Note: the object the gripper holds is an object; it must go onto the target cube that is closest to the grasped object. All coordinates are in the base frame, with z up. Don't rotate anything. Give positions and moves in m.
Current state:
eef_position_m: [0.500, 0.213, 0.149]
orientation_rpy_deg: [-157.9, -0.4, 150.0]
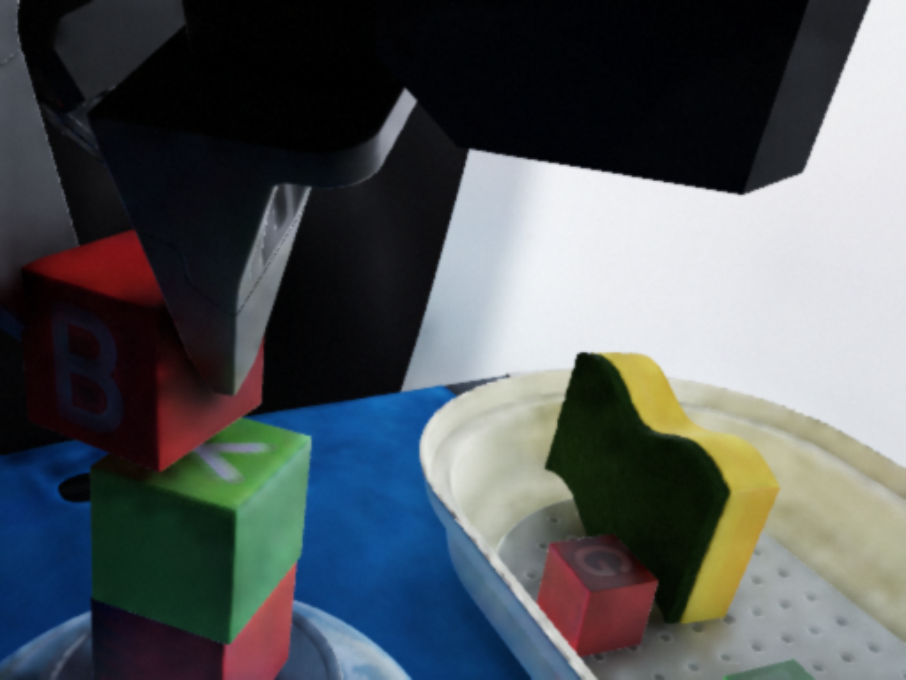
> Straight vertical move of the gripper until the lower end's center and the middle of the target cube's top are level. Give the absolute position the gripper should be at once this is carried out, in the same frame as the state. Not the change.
[0.500, 0.213, 0.144]
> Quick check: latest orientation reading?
[-157.9, -0.4, 150.0]
